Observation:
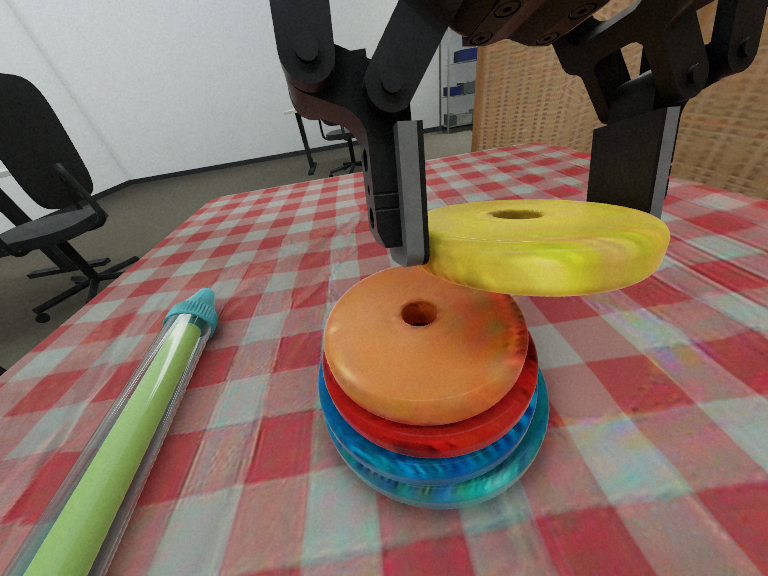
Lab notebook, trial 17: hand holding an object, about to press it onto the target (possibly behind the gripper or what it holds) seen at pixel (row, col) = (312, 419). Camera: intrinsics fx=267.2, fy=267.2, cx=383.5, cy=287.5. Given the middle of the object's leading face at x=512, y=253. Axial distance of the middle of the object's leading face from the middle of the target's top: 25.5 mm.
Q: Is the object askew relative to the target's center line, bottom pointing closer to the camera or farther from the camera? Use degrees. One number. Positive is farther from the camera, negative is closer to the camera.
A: -13
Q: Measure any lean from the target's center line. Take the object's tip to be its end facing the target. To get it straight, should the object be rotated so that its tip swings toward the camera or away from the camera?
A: Away from the camera
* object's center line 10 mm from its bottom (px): x=515, y=226
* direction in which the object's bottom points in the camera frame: [0.08, 0.90, 0.42]
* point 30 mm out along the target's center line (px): x=414, y=253
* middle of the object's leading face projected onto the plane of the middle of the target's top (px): x=503, y=304
